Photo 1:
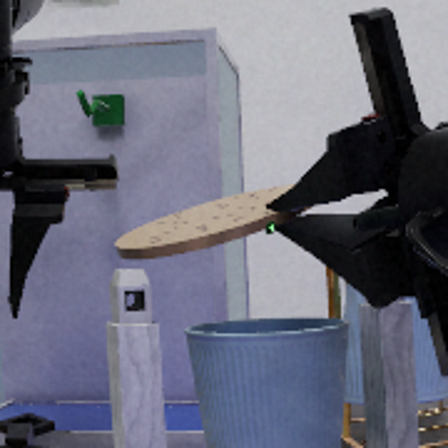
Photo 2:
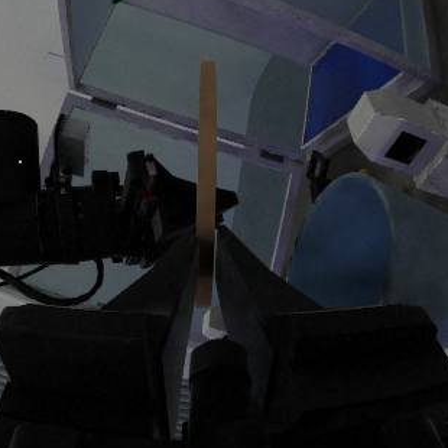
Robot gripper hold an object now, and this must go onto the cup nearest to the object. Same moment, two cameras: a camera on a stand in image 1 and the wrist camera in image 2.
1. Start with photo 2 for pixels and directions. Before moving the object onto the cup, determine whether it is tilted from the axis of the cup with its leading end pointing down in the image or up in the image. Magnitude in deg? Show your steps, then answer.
Leading end at [210, 183]
10 mm back along its center line: [188, 182]
If it were straight, that would be at [189, 177]
The difference has a component of 5.6 px down in the image
At about 2.2 px/mm, that's 5.6 / 2.2 = 2.5 mm
Its tail end leans asin(2.5 / 10) = 14° that way, so its leading end points up in the image
=> Up, 14°
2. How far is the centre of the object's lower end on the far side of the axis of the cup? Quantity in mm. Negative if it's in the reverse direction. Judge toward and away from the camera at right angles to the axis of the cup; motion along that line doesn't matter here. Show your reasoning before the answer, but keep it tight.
Photo 2: leading end at [210, 183], cup at [329, 267]
Photo 1: leading end at [218, 225], cup at [267, 325]
Let g be the gap along the axis, d the offset away from photo 2's camera, and s the offset downward in photo 2
s ≈ -22.8 mm
In photo 2 it looks 59.5 mm out along the axis: 0.87 g + 0.5 d + 0.04 s = 59.5
In photo 1 it looks -22.8 mm across the axis (right is positive): -0.95 d - 0.31 s = -22.8
Solving: g = 51.4 mm, d = 31.4 mm
=> 31.4
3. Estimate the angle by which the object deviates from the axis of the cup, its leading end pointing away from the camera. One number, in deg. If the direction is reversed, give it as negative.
-9
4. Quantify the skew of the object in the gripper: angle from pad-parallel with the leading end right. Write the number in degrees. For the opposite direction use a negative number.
90
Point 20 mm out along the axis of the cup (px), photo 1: [264, 285]
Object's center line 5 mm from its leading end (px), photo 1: [216, 216]
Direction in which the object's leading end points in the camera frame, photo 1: [0.26, 0.96, 0.05]
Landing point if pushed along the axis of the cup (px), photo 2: [310, 211]
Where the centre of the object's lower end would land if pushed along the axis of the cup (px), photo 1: [223, 321]
